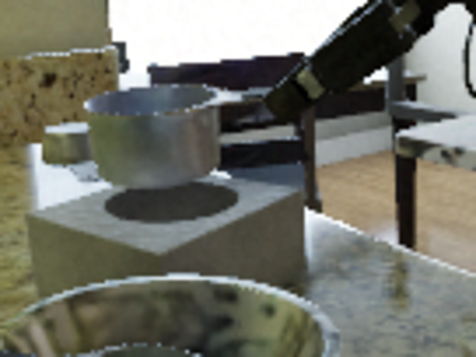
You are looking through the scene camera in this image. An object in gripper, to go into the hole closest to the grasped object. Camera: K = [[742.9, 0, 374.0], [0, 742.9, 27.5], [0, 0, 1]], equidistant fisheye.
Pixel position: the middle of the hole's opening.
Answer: (171, 200)

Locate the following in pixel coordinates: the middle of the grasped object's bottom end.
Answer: (158, 169)

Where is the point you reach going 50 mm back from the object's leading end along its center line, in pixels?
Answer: (150, 92)

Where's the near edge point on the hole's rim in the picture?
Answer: (174, 222)

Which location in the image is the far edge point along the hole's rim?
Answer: (169, 182)

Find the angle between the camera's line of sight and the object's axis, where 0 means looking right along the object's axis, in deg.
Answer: 73°

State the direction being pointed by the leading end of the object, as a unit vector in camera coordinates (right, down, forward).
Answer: [0.04, 0.99, 0.13]

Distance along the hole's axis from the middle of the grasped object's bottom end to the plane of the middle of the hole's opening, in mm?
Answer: 14 mm

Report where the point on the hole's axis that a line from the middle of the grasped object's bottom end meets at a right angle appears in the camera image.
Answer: (169, 179)

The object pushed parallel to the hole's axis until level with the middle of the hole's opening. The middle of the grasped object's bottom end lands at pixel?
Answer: (160, 189)

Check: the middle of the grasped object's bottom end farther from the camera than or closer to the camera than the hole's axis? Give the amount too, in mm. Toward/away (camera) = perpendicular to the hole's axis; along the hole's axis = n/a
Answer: Can't tell exactly from this view: probably between 5 mm farther and 36 mm farther. A closer look or another angle would help.

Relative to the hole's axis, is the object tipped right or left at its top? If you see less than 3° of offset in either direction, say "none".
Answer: none

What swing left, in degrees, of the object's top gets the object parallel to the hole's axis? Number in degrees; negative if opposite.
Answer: -2

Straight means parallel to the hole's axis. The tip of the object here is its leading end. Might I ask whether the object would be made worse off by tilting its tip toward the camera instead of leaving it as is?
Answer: No

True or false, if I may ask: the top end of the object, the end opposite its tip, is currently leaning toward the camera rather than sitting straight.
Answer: True
